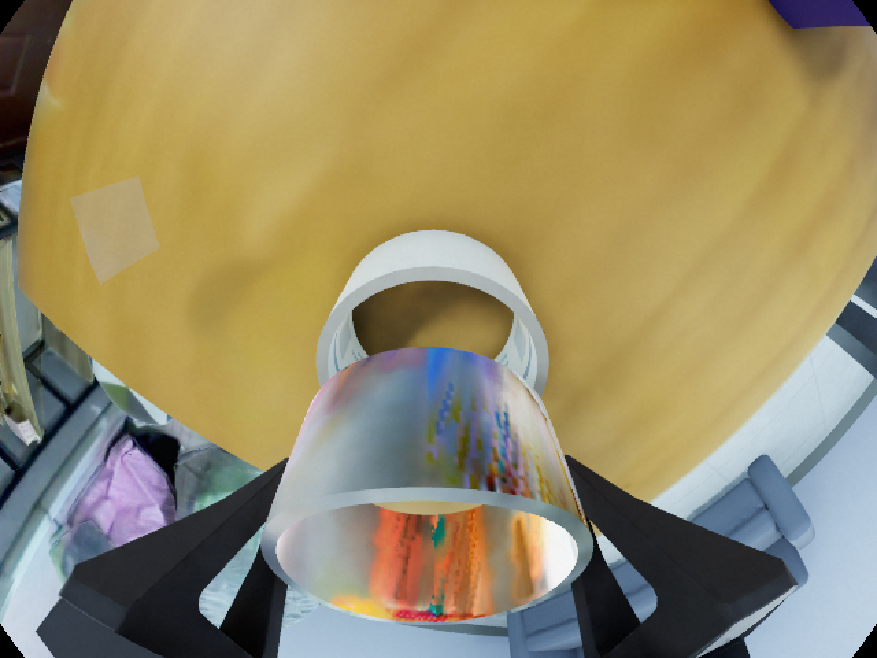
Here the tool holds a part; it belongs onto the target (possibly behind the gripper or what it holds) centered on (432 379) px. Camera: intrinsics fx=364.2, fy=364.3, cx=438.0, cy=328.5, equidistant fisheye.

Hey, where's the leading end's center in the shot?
(427, 453)

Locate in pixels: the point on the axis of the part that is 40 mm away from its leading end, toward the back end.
(426, 559)

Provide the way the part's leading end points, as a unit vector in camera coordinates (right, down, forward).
[-0.02, -0.46, 0.89]

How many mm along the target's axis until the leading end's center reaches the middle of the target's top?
21.9 mm

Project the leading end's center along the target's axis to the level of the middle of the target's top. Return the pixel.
(428, 410)

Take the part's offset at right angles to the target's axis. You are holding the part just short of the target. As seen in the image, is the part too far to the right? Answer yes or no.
No

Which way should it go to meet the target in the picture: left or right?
Right

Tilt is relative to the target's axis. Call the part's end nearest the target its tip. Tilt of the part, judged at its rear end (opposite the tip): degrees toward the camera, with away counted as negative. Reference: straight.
2°

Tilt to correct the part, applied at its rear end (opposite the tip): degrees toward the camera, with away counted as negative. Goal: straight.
-2°

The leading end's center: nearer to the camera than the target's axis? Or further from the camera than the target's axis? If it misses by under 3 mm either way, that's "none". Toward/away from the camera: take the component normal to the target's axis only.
further

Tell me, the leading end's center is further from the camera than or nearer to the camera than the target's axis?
further
